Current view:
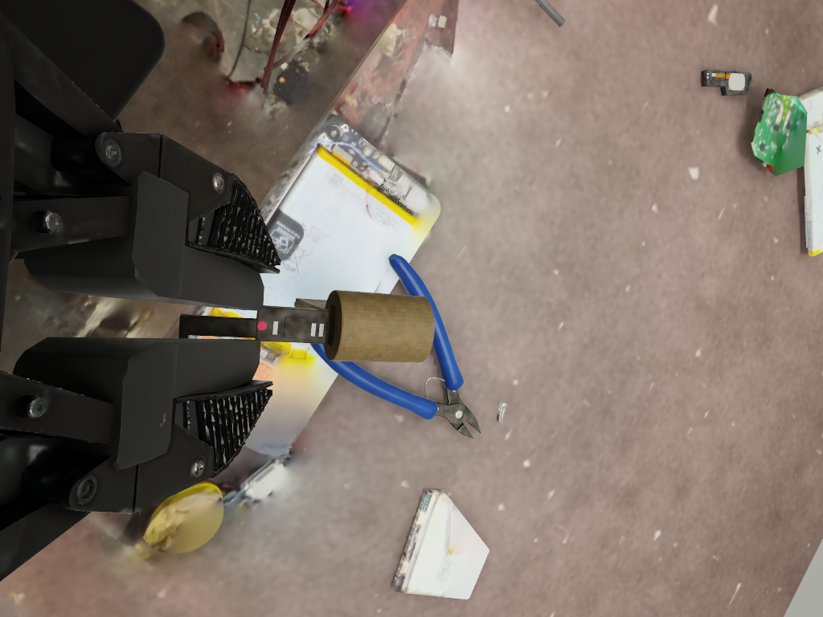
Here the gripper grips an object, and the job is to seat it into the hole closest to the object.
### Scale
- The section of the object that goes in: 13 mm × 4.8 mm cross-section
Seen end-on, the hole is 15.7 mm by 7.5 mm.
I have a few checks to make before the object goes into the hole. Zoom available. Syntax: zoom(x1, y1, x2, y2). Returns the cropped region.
zoom(200, 200, 390, 390)
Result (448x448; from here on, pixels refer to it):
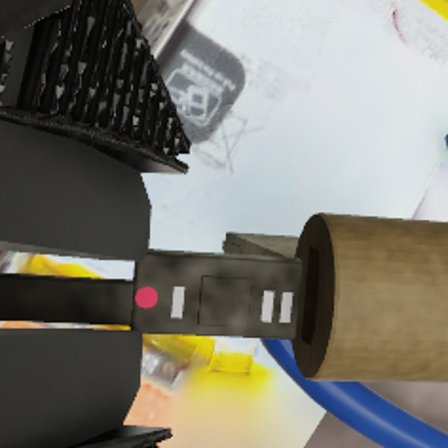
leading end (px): (298, 298)
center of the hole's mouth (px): (311, 296)
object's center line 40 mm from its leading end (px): (37, 285)
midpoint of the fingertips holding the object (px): (116, 295)
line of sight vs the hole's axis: 74°
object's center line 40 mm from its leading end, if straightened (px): (38, 287)
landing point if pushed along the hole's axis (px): (311, 299)

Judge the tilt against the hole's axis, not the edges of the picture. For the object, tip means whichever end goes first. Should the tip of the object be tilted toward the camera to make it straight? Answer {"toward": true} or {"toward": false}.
{"toward": false}

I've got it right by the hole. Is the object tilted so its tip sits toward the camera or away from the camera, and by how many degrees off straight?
Tip toward the camera, 4°

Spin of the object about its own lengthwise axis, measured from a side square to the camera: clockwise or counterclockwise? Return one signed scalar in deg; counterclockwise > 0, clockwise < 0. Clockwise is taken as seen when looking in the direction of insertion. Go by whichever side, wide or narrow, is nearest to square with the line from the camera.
-14

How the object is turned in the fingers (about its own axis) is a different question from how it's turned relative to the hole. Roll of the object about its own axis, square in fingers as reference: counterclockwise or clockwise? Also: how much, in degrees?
clockwise, 14°
